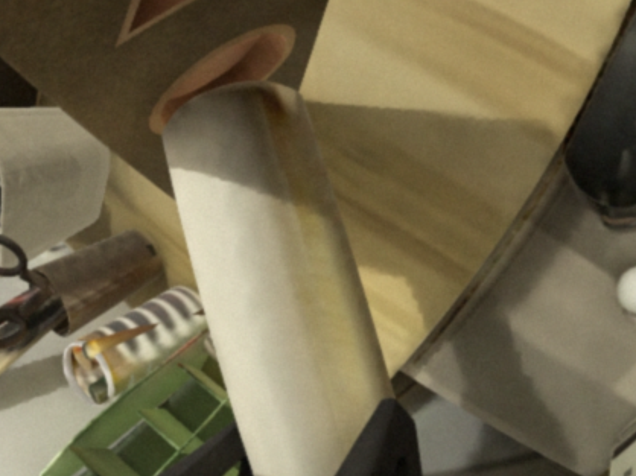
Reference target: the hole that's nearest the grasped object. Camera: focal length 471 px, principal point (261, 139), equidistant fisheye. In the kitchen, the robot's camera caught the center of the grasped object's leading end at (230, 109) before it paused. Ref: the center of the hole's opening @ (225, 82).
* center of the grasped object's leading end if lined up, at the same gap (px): (242, 107)
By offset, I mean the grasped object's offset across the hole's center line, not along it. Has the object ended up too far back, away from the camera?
No
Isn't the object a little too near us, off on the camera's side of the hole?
Yes
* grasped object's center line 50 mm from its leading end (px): (276, 271)
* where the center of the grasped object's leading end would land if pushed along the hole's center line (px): (213, 83)
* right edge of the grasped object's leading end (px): (292, 89)
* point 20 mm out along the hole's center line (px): (260, 132)
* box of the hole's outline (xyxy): [160, 33, 285, 127]
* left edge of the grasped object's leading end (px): (171, 129)
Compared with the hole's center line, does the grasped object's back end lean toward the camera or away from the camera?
toward
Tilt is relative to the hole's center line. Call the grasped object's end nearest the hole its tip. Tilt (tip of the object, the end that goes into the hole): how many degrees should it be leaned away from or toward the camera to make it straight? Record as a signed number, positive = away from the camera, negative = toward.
-8°
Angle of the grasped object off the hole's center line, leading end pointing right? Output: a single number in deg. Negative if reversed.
18
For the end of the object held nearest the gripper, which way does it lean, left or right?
left
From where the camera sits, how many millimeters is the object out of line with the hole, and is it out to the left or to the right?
3 mm, to the left
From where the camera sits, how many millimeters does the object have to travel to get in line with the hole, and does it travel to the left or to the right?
3 mm, to the right
